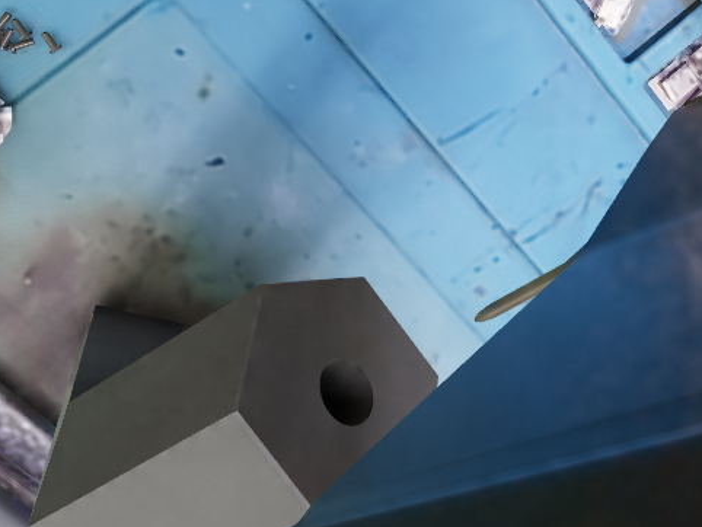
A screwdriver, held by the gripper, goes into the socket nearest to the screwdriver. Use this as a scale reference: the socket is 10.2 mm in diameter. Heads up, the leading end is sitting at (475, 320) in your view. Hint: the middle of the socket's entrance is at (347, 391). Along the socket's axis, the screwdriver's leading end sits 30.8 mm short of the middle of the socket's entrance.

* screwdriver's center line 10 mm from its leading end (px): (532, 289)
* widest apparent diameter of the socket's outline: 70 px
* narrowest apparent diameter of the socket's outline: 50 px
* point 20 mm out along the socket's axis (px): (441, 340)
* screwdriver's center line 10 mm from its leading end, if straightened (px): (529, 290)
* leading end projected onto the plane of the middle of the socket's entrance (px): (324, 401)

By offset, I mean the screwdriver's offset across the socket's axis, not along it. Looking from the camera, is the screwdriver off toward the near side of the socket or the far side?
Near side

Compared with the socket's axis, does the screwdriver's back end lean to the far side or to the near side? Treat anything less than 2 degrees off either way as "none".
far side
